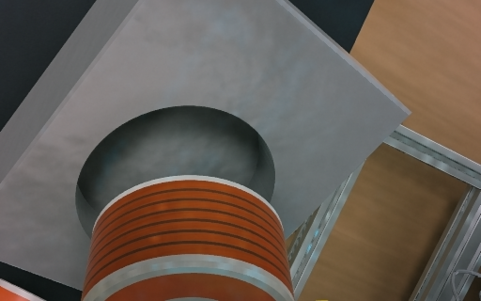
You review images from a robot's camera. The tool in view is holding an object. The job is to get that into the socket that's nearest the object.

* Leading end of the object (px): [189, 241]
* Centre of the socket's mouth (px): [179, 194]
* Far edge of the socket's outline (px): [198, 263]
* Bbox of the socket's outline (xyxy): [75, 105, 275, 268]
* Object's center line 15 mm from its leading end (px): [189, 296]
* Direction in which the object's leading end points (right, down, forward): [-0.07, -0.66, 0.75]
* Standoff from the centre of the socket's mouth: 8.9 mm
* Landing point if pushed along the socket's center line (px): [182, 217]
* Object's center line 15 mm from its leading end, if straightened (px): [202, 288]
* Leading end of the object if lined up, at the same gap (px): [186, 218]
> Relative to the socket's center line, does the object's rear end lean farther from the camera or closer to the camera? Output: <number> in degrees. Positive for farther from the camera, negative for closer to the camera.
+6
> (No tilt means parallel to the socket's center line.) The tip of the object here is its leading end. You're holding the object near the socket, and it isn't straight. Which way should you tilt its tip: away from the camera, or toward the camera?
away
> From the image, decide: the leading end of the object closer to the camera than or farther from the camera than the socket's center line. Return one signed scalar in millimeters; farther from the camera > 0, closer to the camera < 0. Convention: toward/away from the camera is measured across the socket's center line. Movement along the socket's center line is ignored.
+7.1
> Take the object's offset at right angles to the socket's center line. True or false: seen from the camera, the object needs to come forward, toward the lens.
True
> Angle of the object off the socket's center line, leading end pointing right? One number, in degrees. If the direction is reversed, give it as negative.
+12
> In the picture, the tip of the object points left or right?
right
